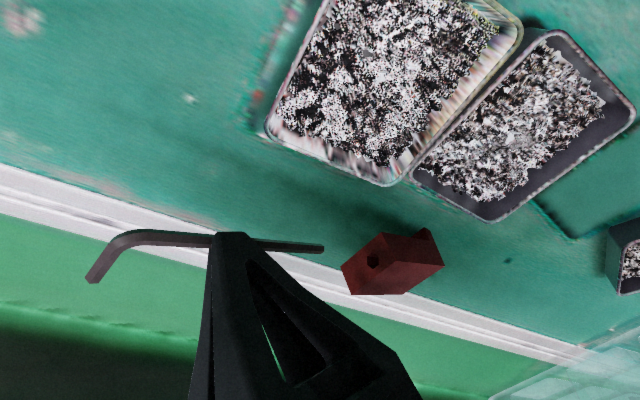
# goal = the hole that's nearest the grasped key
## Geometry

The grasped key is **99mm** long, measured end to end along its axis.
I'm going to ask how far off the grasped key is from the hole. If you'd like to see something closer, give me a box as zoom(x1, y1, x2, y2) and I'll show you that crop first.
zoom(230, 160, 410, 340)
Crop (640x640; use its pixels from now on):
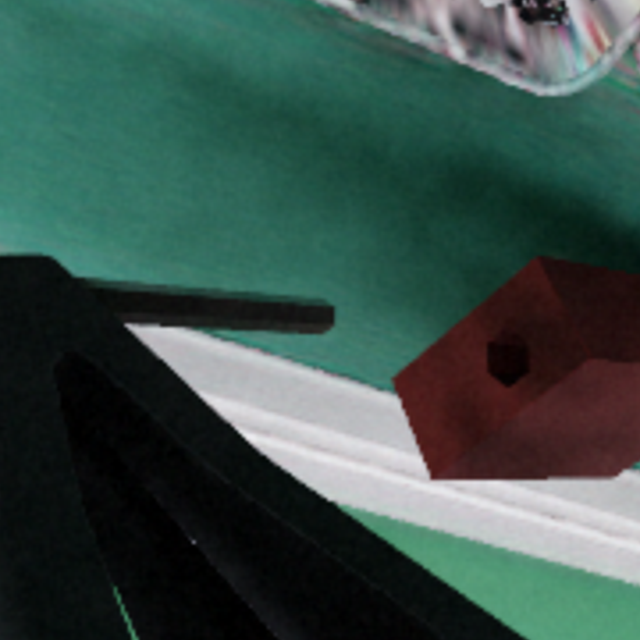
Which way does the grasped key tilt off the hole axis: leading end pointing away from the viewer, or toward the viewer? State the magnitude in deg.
away, 8.9°
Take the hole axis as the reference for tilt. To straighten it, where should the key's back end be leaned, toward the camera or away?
It should be leaned away from the camera.
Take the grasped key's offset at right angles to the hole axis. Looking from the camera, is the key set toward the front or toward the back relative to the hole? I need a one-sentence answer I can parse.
It is set toward the back.
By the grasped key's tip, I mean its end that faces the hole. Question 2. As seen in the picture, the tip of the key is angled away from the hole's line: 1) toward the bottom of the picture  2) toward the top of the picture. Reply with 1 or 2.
2
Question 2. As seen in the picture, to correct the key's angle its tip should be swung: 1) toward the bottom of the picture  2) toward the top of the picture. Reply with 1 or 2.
1
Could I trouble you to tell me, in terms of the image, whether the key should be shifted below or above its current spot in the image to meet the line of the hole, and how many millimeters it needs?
Below, 3.1 mm
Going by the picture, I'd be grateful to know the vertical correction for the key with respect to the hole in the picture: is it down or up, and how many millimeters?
Down, 3.1 mm
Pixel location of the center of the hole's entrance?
[507, 357]
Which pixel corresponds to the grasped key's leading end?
[323, 316]
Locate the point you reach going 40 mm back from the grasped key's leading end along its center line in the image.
[118, 302]
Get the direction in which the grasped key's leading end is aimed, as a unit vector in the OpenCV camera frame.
[0.64, 0.16, 0.76]
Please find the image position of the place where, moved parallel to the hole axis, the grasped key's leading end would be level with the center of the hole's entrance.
[466, 333]
